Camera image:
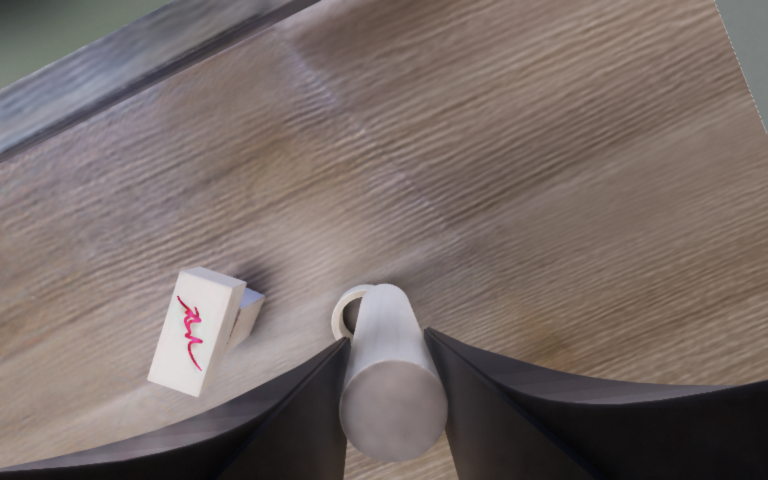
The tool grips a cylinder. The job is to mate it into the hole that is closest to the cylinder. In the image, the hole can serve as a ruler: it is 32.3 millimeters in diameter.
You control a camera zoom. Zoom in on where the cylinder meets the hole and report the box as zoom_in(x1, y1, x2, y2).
zoom_in(240, 240, 480, 480)
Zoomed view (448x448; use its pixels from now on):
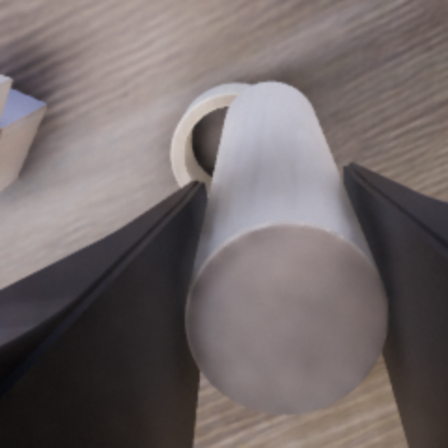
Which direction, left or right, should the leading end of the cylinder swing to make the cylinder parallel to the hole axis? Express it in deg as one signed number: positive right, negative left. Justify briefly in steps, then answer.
Leading end at (270, 127)
50 mm back along its center line: (276, 196)
If it were straight, that would be at (270, 195)
The difference has a component of 6.0 px right
At about 4.43 px/mm, that's 6.0 / 4.43 = 1.4 mm
Its back end leans asin(1.4 / 50) = 2° that way, so its leading end points left
=> 2
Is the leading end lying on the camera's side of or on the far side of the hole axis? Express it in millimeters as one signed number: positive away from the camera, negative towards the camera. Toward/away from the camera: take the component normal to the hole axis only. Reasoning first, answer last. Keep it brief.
Leading end at (270, 127), hole at (233, 155)
Gap along the axis ≈ 4.0 mm
Pushed straight in, it lands at (270, 123)
Its miss has a component of 35.7 px towards the camera
Scale that way ≈ 2.95 px/mm
Offset = 35.7 / 2.95 = 12.1 mm
=> -12.1
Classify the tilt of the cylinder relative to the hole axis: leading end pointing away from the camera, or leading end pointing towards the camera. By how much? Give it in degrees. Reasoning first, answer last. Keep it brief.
If it were straight, the cylinder would be seen about 17° from end-on
It's seen about 18° from end-on
Its back end leans 18 - 17 = 1° away from the camera, so its leading end points towards the camera
=> towards, 1°
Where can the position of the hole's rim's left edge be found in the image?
(182, 149)
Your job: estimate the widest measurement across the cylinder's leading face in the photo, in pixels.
92 px
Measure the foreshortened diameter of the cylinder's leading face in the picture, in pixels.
90 px
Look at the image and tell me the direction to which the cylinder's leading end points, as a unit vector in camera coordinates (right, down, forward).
[-0.02, -0.06, 1.00]
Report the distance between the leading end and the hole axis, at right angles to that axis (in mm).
16.5 mm
